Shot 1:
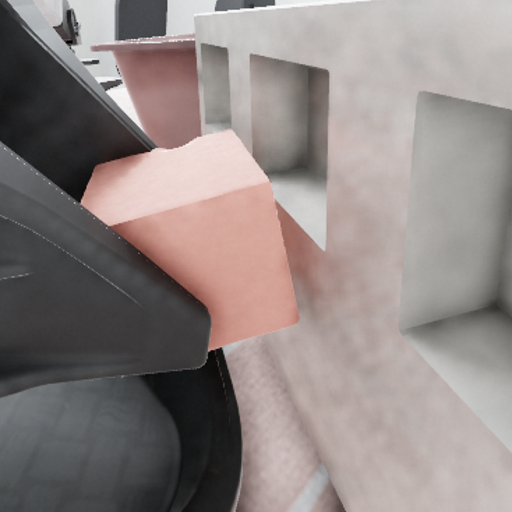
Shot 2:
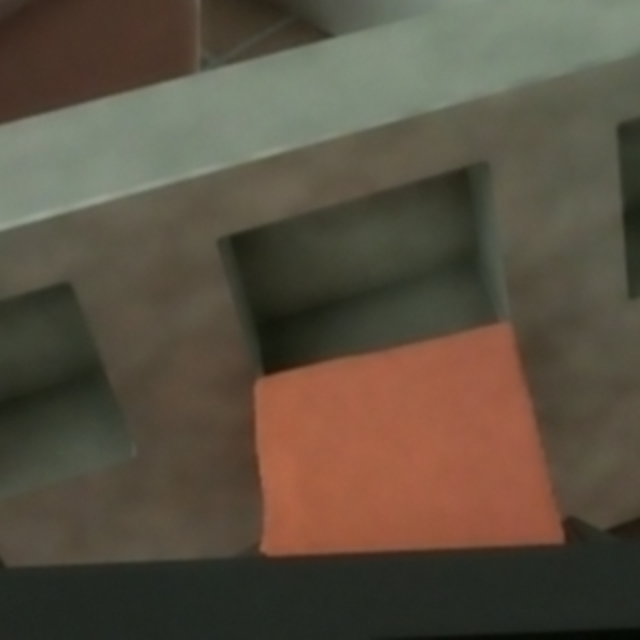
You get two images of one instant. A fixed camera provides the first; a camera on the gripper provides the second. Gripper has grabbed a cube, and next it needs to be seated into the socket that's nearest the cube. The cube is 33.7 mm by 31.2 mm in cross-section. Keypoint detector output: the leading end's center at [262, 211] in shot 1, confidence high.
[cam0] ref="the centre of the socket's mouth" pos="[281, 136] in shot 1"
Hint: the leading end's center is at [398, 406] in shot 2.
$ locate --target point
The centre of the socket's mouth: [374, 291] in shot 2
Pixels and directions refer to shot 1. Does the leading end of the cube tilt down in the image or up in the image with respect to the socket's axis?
up
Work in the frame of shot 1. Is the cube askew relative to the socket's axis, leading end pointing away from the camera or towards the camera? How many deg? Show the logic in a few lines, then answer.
If it were straight, the cube would be seen about 71° from end-on
It's seen about 82° from end-on
Its tail end leans 82 - 71 = 11° away from the camera, so its leading end points towards the camera
Final answer: towards, 11 degrees
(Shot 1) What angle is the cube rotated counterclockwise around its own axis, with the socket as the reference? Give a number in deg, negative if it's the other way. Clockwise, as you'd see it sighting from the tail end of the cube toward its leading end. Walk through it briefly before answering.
Across its leading end, its midline runs from [248, 147] to [275, 269]
Matched to the socket, that would run from [248, 148] to [274, 268]
So it's rolled about 1° counterclockwise
Final answer: 1
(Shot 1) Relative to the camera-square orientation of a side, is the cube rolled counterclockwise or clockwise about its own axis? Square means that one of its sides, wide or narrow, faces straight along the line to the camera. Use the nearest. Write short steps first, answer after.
Across its leading end, its midline runs from [248, 147] to [275, 269]
Square to the camera, that would run from [242, 145] to [285, 284]
So it's rolled about 32° clockwise
Final answer: clockwise
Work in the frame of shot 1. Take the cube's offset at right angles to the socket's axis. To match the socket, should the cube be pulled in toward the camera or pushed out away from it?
Pulled in
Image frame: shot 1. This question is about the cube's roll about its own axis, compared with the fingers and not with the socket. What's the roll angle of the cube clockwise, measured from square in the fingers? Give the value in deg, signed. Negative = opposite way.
-5
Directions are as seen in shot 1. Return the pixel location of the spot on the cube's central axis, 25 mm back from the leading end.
[154, 241]
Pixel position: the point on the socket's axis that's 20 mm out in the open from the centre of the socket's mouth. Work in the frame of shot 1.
[190, 149]
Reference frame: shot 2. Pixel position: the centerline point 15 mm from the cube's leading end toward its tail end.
[416, 522]
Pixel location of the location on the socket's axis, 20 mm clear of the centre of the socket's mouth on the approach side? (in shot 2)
[410, 419]
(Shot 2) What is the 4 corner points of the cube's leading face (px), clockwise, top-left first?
[252, 374], [510, 316], [525, 434], [298, 486]
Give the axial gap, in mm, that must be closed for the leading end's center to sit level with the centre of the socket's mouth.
4.6 mm
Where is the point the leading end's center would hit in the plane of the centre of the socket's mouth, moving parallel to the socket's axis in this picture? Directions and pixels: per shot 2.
[391, 379]
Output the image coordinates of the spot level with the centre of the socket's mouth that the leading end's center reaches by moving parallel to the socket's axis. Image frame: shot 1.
[281, 207]
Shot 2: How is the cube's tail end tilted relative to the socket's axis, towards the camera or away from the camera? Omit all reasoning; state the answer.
away
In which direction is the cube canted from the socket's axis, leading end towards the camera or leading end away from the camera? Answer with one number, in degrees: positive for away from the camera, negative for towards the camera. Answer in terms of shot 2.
-10
